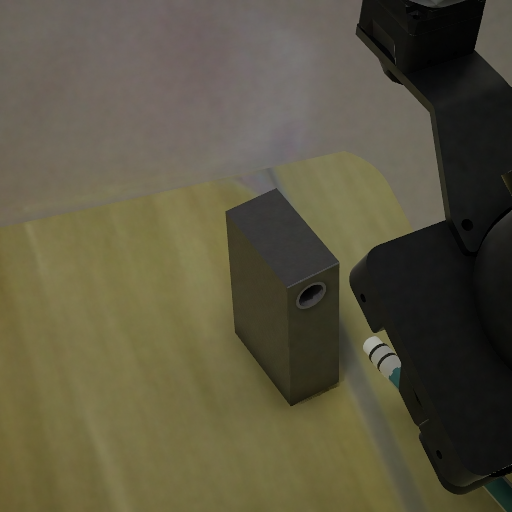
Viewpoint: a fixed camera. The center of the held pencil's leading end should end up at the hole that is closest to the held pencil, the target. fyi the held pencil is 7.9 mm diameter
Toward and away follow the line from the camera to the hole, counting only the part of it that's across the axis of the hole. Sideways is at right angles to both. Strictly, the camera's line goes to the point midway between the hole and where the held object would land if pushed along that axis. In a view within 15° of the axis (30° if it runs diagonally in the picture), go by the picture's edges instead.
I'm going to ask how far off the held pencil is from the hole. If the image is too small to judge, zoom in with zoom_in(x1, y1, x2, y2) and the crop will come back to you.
zoom_in(240, 200, 420, 380)
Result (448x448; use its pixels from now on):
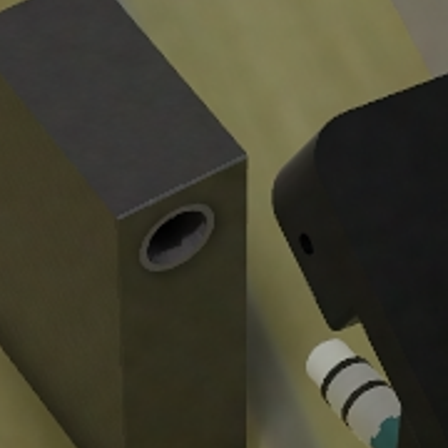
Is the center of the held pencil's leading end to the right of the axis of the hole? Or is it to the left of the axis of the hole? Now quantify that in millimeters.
Right, 5.3 mm
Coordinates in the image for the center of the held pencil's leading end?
(323, 355)
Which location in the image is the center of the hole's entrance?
(177, 237)
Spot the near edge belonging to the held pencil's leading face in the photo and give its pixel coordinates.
(314, 344)
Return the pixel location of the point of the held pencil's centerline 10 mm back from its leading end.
(364, 400)
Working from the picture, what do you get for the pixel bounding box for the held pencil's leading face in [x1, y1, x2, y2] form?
[303, 336, 343, 374]
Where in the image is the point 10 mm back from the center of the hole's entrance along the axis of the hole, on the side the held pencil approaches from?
(215, 284)
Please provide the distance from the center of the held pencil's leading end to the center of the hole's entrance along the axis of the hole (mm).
29.9 mm
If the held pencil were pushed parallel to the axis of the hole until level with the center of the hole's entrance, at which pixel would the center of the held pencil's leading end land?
(206, 214)
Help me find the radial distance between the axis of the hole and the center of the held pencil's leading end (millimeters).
5.3 mm
